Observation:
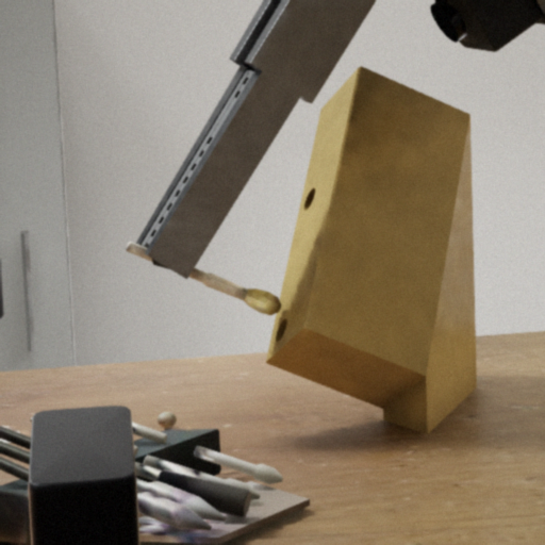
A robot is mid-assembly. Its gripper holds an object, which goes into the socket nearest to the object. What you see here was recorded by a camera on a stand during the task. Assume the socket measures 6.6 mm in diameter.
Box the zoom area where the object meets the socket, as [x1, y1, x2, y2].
[170, 230, 310, 370]
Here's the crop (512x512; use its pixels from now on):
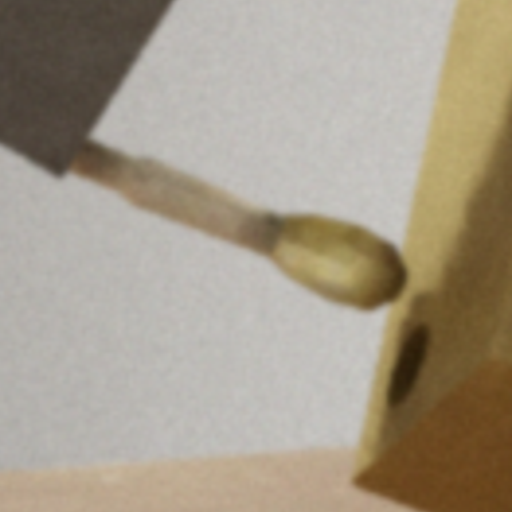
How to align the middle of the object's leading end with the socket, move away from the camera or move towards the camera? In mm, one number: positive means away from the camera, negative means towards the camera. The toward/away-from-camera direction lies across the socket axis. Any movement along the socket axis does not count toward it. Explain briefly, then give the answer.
Leading end at [400, 286], socket at [407, 365]
Gap along the axis ≈ 1.4 mm
Pushed straight in, it lands at [417, 293]
Its miss has a component of 17.6 px away from the camera
Scale that way ≈ 3.88 px/mm
Offset = 17.6 / 3.88 = 4.5 mm
=> -4.5
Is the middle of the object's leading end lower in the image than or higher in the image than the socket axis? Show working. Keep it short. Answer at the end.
Leading end at [400, 286], socket at [407, 365]
Gap along the axis ≈ 1.4 mm
Pushed straight in, it lands at [417, 293]
Its miss has a component of 71.0 px up in the image
Scale that way ≈ 13.78 px/mm
Offset = 71.0 / 13.78 = 5.2 mm
=> Higher
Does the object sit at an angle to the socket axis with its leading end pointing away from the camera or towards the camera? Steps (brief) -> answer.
Leading end at [400, 286]
20 mm back along its center line: [158, 187]
If it were straight, that would be at [151, 187]
The difference has a component of 5.9 px towards the camera
At about 3.36 px/mm, that's 5.9 / 3.36 = 1.8 mm
Its tail end leans asin(1.8 / 20) = 5° that way, so its leading end points away from the camera
=> Away
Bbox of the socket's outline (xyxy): [387, 322, 428, 408]
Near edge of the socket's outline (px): [420, 370]
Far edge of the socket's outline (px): [395, 360]
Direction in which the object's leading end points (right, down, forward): [0.86, 0.36, 0.35]
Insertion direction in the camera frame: [0.89, 0.36, 0.27]
